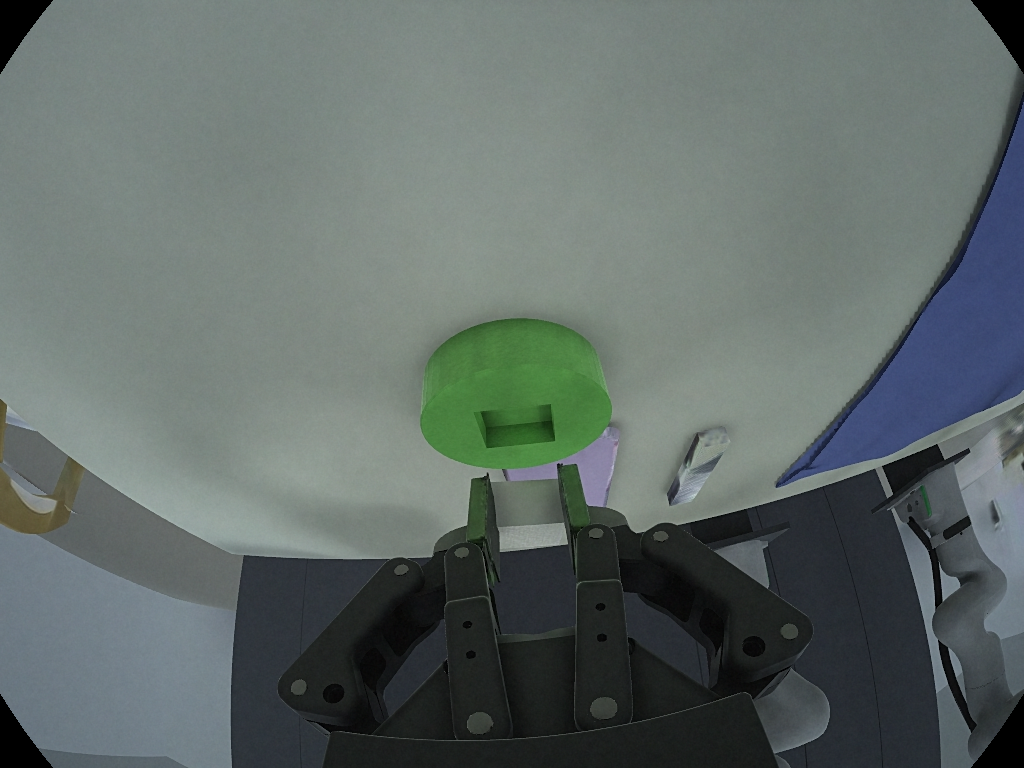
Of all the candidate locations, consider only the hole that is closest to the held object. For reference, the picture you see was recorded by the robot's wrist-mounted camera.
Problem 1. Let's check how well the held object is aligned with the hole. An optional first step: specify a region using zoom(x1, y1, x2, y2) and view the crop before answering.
zoom(390, 360, 620, 590)
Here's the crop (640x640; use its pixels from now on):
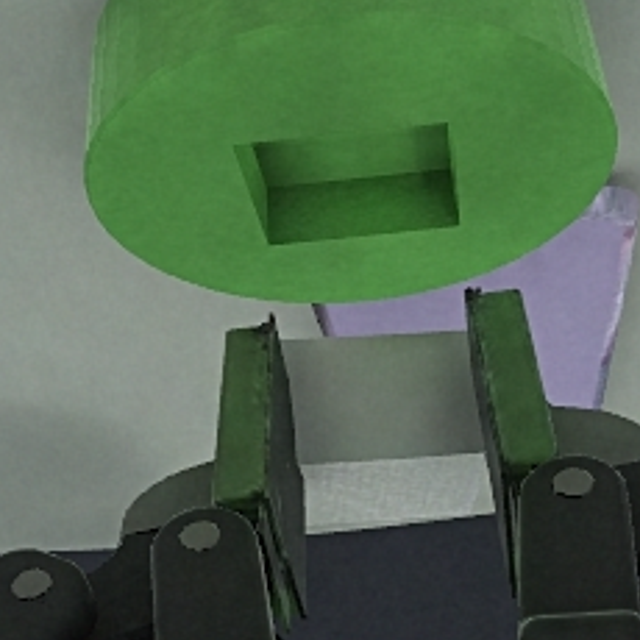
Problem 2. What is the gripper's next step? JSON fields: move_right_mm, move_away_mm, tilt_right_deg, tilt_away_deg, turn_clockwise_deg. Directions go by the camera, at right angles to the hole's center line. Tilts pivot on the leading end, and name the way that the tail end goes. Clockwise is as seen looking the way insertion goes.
{"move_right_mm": 0.0, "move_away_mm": -9.3, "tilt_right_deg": -1, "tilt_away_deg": 3, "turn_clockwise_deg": -8}
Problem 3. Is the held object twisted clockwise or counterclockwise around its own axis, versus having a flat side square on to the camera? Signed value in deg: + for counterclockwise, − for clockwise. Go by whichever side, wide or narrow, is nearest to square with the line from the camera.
-7
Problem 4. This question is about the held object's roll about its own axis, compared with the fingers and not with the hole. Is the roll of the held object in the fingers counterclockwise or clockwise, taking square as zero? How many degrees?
10° clockwise
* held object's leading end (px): (371, 374)
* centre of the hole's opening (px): (353, 188)
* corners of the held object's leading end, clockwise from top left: (279, 339), (475, 328), (451, 403), (277, 414)
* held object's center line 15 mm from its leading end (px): (380, 460)
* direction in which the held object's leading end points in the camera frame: [-0.08, -0.75, 0.65]
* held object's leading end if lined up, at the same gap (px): (369, 352)
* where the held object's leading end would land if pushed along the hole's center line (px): (356, 216)
